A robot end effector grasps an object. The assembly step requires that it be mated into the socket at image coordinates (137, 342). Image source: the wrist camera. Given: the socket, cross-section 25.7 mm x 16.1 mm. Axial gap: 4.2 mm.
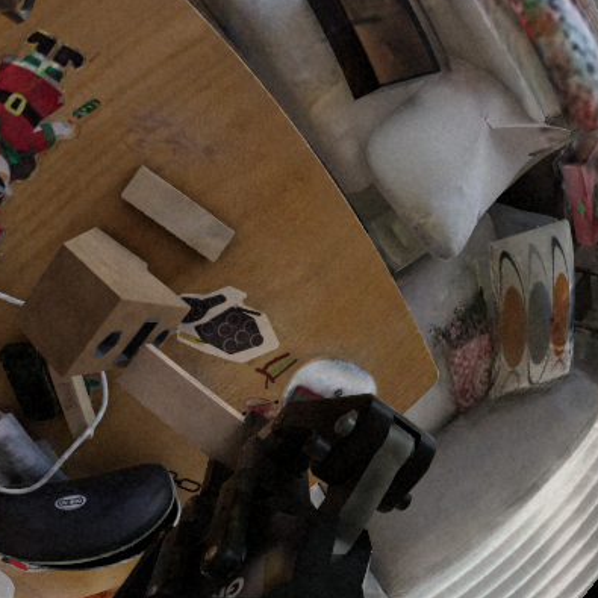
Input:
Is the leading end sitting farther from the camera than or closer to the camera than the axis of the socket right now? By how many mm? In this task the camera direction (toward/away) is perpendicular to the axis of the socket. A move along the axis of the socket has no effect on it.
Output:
Unclear from this view: probably between 4.0 mm farther and 15.0 mm farther. A closer look or another angle would help.

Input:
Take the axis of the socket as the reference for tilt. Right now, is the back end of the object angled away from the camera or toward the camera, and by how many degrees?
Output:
Away from the camera, 6.7 degrees

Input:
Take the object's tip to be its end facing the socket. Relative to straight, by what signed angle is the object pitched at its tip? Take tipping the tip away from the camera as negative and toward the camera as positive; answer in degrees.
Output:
+6.7°

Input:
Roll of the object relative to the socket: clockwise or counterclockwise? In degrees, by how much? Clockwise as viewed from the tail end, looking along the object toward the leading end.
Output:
clockwise, 8.4°

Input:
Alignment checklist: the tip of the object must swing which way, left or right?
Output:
right

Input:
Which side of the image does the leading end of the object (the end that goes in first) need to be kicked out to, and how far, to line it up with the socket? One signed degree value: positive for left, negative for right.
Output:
-3.4°

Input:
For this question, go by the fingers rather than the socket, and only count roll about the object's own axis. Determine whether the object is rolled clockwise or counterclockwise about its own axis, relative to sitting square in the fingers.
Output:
clockwise

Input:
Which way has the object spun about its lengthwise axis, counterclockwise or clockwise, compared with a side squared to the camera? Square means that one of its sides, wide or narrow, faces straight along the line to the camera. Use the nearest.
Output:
counterclockwise
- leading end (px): [133, 362]
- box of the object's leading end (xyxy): [114, 343, 151, 381]
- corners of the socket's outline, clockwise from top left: [145, 322], [158, 322], [129, 359], [114, 362]
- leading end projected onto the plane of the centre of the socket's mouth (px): [127, 356]
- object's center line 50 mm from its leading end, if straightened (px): [206, 429]
